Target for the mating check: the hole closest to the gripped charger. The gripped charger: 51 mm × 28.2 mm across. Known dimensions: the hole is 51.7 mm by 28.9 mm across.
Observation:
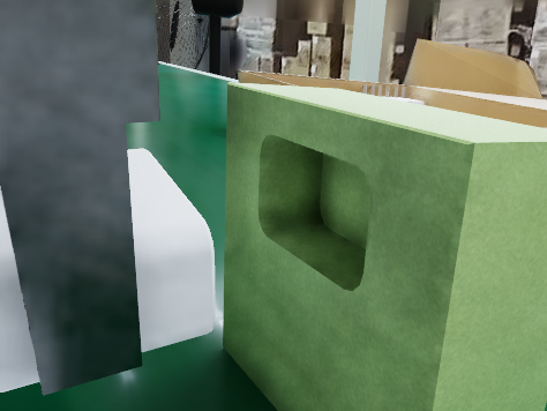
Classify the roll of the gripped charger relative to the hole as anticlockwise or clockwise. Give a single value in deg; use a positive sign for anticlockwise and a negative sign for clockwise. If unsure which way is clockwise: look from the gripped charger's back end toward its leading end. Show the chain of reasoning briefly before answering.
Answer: Across its leading end, its midline runs from (174, 178) to (179, 283)
Matched to the hole, that would run from (171, 175) to (182, 287)
So it's rolled about 9° clockwise
=> -9
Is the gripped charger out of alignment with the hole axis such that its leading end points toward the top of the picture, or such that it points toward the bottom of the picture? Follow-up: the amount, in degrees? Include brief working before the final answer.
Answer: Leading end at (177, 233)
30 mm back along its center line: (29, 259)
If it were straight, that would be at (28, 249)
The difference has a component of 10.3 px toward the bottom of the picture
At about 4.89 px/mm, that's 10.3 / 4.89 = 2.1 mm
Its back end leans asin(2.1 / 30) = 4° that way, so its leading end points toward the top of the picture
=> 4° up
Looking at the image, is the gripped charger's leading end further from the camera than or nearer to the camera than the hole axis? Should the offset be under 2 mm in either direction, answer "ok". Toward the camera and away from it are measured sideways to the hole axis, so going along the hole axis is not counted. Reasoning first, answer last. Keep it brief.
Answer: Leading end at (177, 233), hole at (305, 206)
Gap along the axis ≈ 28.0 mm
Pushed straight in, it lands at (283, 222)
Its miss has a component of 23.8 px further from the camera
Scale that way ≈ 1.89 px/mm
Offset = 23.8 / 1.89 = 12.6 mm
=> Further
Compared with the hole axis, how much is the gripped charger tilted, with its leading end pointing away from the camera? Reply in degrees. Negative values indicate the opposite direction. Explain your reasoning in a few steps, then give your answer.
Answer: If it were straight, the gripped charger would be seen about 73° from end-on
It's seen about 76° from end-on
Its back end leans 76 - 73 = 3° further from the camera, so its leading end points nearer to the camera
=> -3
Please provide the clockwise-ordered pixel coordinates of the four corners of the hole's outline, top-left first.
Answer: (261, 130), (374, 171), (360, 300), (257, 230)
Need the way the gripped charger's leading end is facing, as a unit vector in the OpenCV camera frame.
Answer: [0.82, -0.18, 0.55]
